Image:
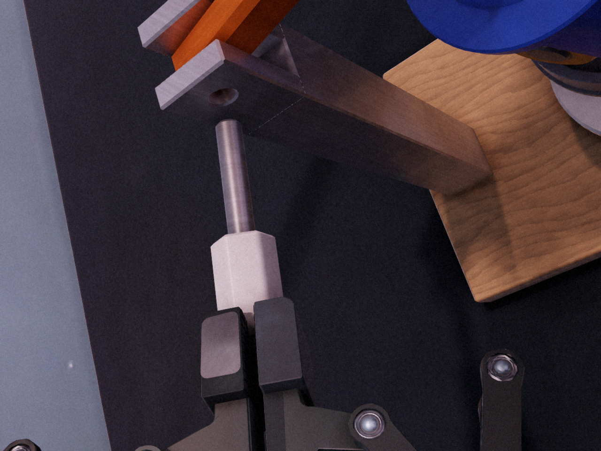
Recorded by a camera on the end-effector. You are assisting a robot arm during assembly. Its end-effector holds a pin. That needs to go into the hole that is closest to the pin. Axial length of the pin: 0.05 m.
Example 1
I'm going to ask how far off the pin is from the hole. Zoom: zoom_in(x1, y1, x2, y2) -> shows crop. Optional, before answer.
zoom_in(140, 70, 330, 260)
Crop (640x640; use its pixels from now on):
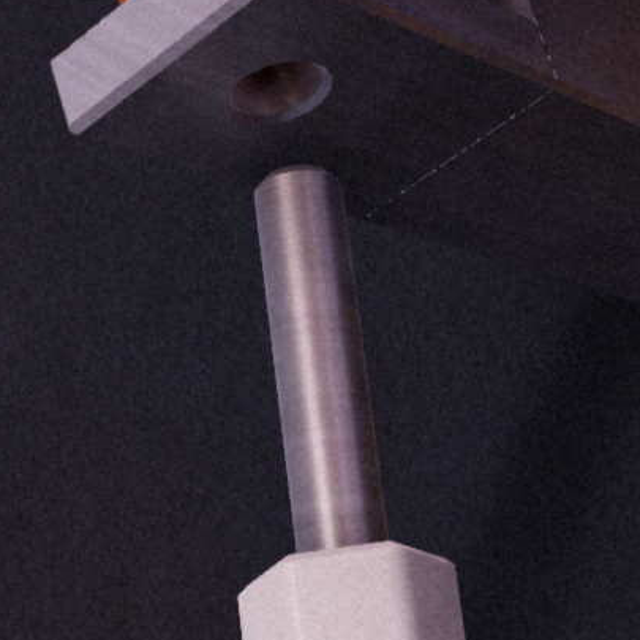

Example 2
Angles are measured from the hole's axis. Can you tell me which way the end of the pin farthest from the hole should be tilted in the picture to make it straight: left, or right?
Right

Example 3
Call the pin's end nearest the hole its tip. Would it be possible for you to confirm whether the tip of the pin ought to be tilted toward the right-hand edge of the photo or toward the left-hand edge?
It ought to be tilted toward the left-hand edge.

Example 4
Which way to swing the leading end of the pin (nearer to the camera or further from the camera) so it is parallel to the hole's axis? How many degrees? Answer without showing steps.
Further, 1 degree

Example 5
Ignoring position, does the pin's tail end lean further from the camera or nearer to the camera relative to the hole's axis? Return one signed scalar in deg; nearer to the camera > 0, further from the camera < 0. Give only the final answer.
-1

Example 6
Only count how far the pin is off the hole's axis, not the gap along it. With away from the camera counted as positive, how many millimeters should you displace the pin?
-6 mm

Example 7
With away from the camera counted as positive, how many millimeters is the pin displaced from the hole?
6 mm

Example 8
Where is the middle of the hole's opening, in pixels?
(277, 91)

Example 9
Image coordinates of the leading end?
(296, 178)

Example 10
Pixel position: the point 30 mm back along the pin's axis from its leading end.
(349, 601)

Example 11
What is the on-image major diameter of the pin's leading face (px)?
88 px

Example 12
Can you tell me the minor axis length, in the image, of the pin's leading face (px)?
39 px

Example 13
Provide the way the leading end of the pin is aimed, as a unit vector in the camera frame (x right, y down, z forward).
[-0.14, -0.95, 0.29]

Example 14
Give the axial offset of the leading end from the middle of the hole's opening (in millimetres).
4 mm

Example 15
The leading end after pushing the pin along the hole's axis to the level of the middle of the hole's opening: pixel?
(282, 133)

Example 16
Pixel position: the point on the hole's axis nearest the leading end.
(292, 138)
